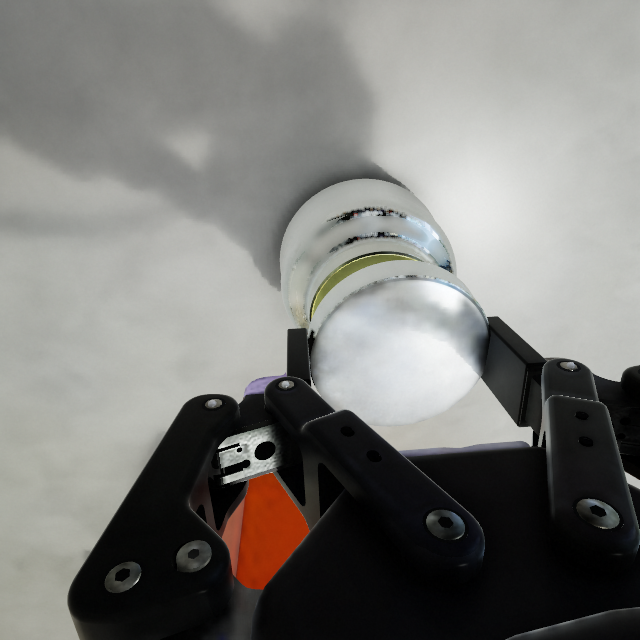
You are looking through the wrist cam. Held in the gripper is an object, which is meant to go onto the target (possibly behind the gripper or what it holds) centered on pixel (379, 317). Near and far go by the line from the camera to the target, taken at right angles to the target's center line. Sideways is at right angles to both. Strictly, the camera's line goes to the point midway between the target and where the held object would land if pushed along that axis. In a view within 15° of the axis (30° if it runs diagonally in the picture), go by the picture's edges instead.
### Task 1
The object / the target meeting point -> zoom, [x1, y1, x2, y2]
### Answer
[250, 170, 510, 430]
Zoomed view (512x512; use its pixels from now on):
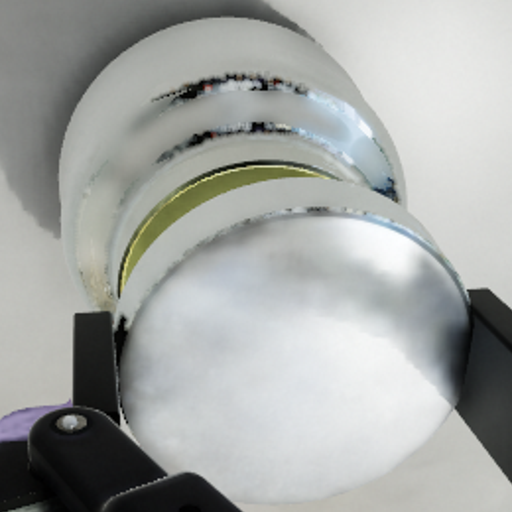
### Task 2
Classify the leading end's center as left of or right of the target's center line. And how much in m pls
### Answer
right, 0.0023 m
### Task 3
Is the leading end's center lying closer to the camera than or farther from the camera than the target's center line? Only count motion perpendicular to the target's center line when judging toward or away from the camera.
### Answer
closer
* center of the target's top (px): [255, 289]
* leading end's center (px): [282, 334]
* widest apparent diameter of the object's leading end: 345 px
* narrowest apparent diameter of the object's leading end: 280 px
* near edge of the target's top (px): [213, 170]
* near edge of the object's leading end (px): [232, 188]
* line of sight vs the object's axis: 35.5 degrees
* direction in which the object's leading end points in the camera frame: [-0.07, -0.51, 0.86]
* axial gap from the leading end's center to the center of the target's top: 0.0209 m
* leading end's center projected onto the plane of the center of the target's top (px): [262, 277]
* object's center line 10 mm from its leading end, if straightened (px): [294, 365]
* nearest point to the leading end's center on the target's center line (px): [274, 347]
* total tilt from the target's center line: 1.2 degrees
